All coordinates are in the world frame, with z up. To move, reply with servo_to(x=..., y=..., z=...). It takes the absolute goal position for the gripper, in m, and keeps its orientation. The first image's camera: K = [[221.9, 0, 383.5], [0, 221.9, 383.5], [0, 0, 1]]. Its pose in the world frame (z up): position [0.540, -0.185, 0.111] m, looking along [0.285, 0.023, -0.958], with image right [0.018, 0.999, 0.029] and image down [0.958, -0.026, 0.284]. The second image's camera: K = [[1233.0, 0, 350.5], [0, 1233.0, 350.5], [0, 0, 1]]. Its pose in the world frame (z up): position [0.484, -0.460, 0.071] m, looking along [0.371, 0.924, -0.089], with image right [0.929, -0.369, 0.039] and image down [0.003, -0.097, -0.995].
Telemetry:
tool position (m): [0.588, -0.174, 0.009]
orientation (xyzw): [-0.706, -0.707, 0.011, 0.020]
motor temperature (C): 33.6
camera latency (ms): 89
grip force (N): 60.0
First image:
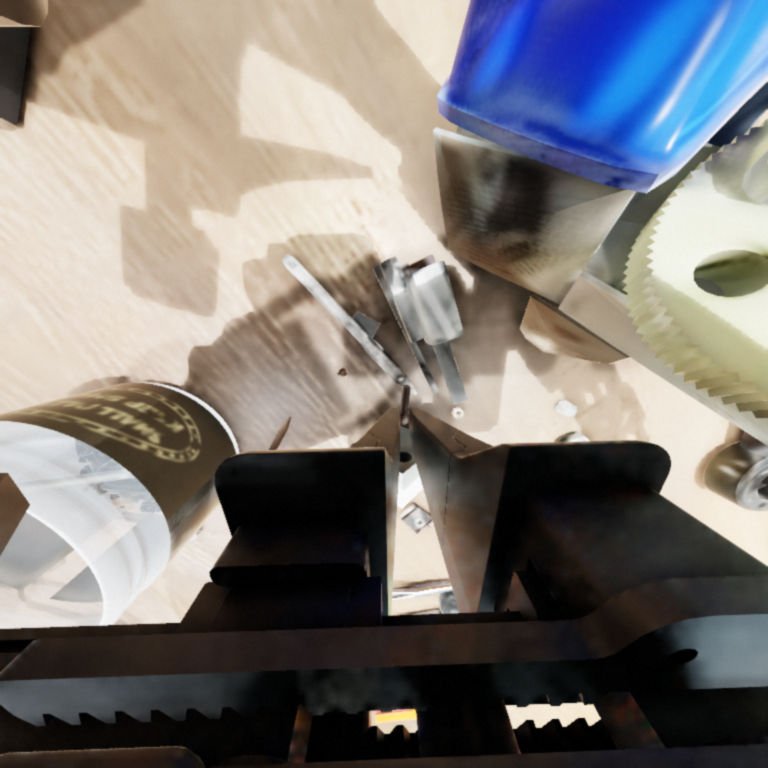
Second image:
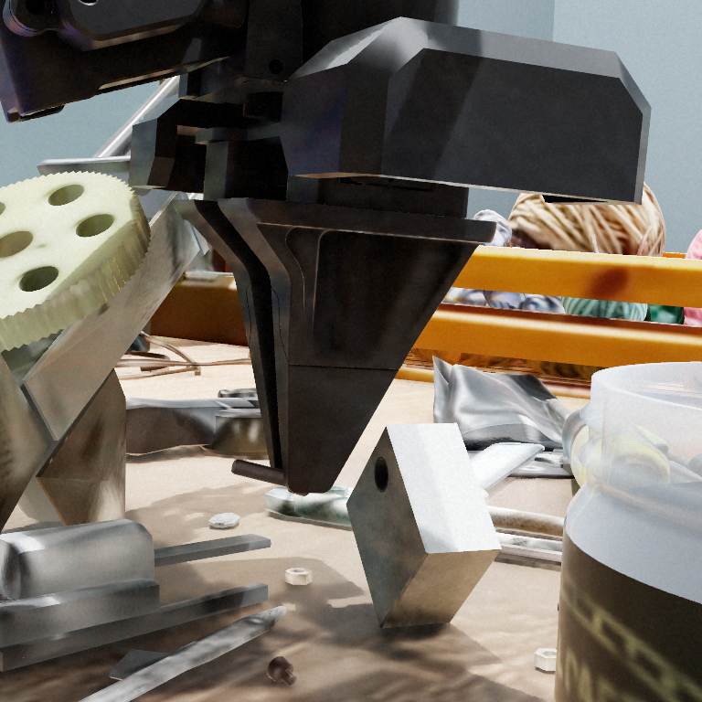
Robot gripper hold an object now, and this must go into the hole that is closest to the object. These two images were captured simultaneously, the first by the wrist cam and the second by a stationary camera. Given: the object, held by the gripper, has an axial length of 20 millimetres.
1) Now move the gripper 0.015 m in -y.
servo_to(x=0.588, y=-0.189, z=0.009)

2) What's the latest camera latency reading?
89 ms
